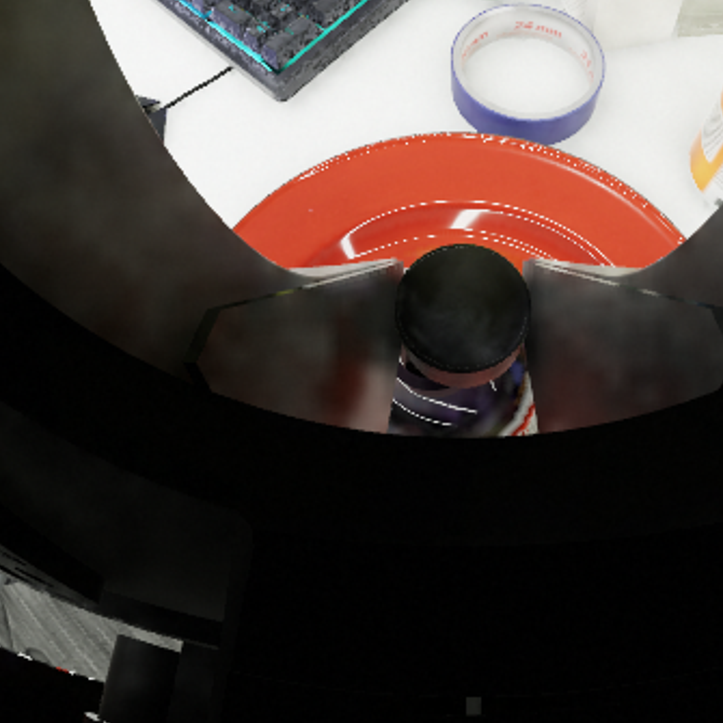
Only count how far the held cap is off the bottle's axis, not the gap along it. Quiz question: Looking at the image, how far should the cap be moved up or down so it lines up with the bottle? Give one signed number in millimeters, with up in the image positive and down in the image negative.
-2.4 mm
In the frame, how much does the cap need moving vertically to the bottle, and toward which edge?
2.4 mm, toward the bottom edge
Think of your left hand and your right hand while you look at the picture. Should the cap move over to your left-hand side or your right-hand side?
It should move over to the left-hand side.
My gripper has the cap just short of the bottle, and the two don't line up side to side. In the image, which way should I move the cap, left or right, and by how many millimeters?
Left, 7.0 mm
